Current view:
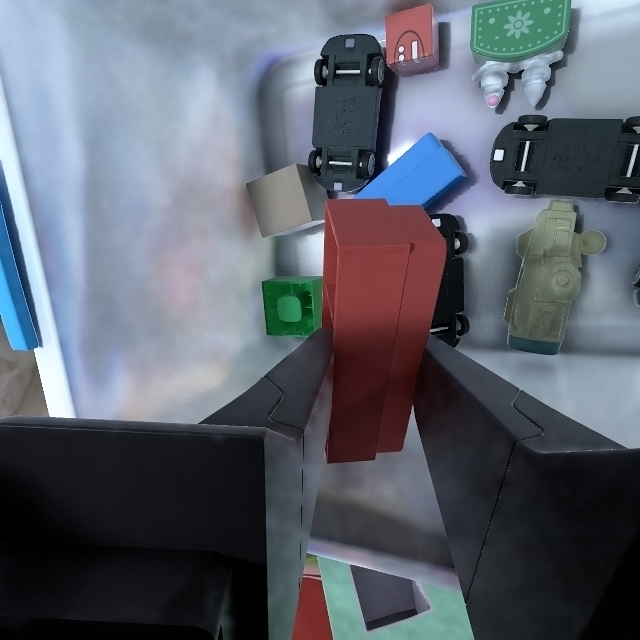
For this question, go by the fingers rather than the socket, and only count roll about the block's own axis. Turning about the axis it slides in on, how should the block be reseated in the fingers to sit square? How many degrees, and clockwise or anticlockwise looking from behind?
8 degrees clockwise
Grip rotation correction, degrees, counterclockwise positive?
-8°
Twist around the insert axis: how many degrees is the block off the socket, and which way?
6°, clockwise
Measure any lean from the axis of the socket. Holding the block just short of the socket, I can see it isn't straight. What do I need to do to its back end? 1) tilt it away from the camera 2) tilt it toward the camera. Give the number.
1
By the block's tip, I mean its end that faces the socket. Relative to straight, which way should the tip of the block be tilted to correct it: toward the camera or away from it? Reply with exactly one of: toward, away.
toward
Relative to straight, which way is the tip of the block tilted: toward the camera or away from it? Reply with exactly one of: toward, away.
away
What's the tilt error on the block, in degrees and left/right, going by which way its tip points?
11° left
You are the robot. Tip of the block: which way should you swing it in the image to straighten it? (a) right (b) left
a
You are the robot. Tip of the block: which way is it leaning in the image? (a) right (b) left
b
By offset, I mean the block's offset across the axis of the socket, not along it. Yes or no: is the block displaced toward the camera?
No
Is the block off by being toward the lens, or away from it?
Away from the lens, 7.4 mm.
